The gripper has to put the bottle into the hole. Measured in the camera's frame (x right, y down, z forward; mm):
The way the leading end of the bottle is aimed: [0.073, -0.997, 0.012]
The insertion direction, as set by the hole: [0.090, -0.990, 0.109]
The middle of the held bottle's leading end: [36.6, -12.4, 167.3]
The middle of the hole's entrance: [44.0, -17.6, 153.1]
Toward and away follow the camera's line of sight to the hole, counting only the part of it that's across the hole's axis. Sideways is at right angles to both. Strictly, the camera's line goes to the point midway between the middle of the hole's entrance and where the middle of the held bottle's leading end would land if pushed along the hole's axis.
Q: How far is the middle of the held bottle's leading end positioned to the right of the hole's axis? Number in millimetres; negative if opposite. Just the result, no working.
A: -10.2

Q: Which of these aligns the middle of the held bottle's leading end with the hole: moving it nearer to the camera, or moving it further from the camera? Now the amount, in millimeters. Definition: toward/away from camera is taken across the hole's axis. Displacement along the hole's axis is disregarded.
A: 12.6 mm nearer

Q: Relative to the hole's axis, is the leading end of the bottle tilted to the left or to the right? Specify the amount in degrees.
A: 0.4 degrees right

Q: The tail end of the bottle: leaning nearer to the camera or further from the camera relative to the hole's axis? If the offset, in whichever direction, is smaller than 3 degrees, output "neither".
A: further
